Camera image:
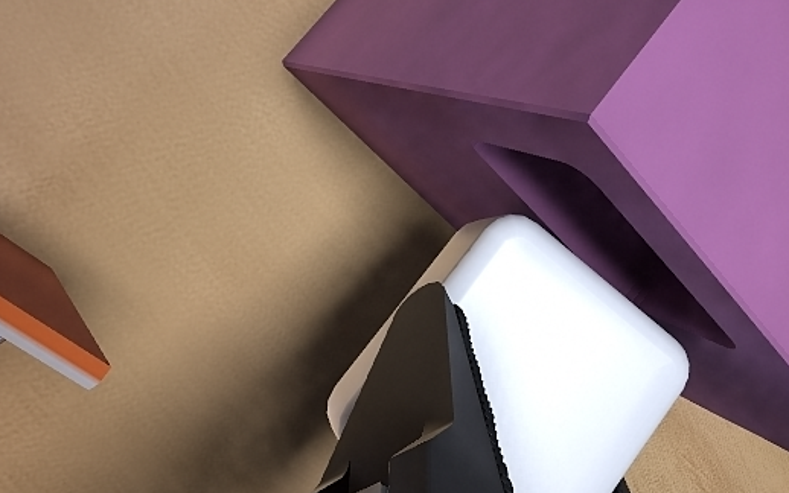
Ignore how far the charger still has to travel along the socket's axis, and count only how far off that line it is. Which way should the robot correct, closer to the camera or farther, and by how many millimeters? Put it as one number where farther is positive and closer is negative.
-14 mm
